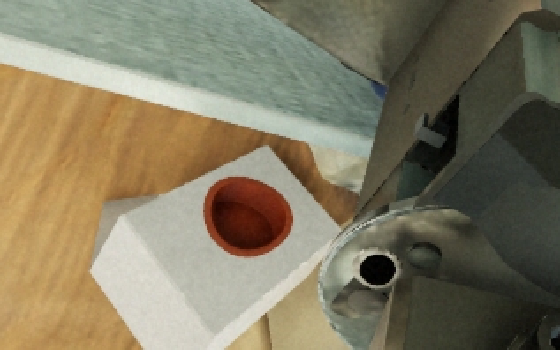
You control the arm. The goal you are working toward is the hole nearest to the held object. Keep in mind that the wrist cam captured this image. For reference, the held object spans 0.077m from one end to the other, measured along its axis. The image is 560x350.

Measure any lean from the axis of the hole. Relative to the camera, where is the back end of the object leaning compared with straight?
Away from the camera
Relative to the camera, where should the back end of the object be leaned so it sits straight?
Toward the camera
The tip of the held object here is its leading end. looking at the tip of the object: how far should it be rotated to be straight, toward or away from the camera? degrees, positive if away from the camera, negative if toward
+7°
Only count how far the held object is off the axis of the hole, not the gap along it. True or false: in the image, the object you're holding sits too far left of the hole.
False
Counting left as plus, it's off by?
-14.6 mm
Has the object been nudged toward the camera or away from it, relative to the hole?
Toward it
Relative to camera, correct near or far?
Far
